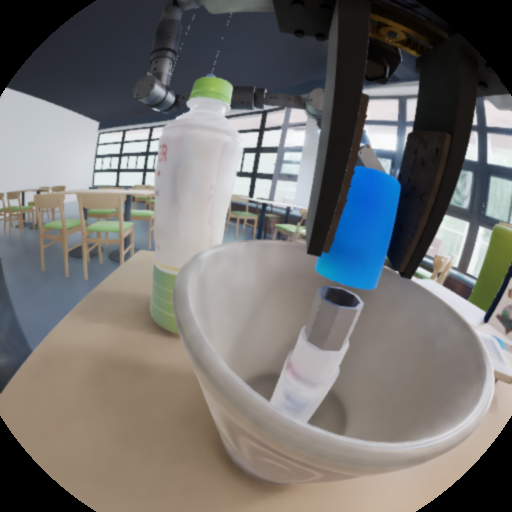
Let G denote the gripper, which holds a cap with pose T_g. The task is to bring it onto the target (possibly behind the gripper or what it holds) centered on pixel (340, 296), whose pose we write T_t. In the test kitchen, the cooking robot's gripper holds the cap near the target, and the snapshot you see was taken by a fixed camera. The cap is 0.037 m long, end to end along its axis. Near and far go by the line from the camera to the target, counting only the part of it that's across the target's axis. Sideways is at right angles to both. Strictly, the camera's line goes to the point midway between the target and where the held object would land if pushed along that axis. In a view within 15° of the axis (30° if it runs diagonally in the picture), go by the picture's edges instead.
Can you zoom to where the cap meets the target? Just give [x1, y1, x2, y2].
[250, 110, 490, 350]
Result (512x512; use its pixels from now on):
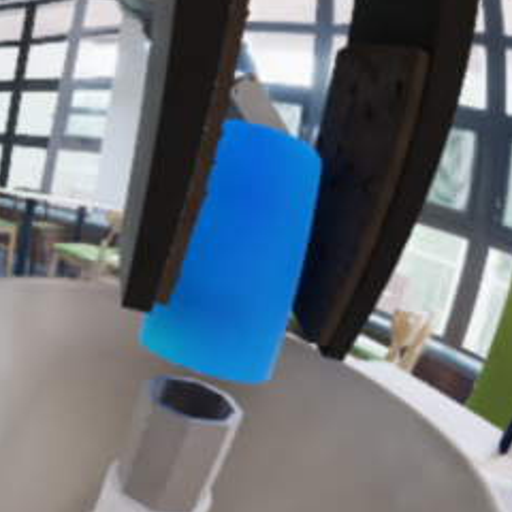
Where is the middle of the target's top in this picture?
(193, 398)
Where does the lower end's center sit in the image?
(204, 356)
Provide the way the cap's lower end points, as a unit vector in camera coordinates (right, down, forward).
[-0.20, 0.96, 0.21]
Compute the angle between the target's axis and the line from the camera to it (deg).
67°
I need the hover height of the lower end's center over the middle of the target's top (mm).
7.9 mm
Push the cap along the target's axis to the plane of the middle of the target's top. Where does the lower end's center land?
(190, 397)
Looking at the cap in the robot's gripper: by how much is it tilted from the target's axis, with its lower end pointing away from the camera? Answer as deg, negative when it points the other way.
-5
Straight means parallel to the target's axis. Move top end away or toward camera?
toward
